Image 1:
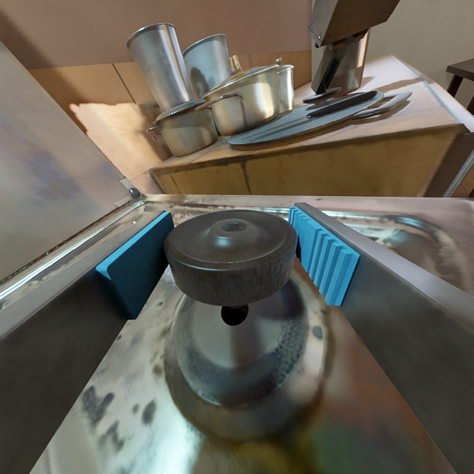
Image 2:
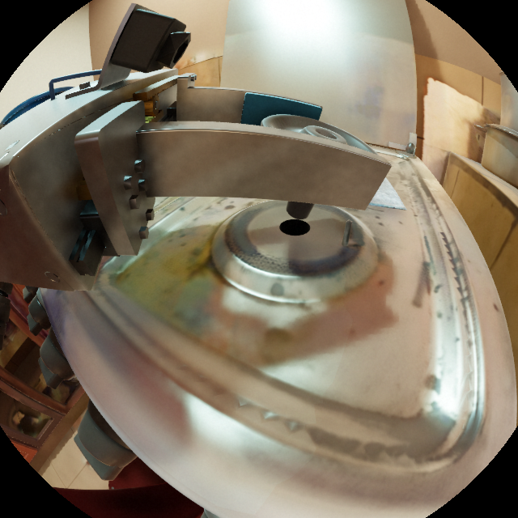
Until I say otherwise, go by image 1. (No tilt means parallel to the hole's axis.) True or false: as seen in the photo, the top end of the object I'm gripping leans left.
False
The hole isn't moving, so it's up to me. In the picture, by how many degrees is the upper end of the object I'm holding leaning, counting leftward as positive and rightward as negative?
-13°
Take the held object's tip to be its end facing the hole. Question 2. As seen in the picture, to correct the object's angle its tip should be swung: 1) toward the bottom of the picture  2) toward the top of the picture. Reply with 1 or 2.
2
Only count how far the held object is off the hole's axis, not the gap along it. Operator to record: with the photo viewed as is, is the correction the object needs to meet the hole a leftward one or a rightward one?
Leftward
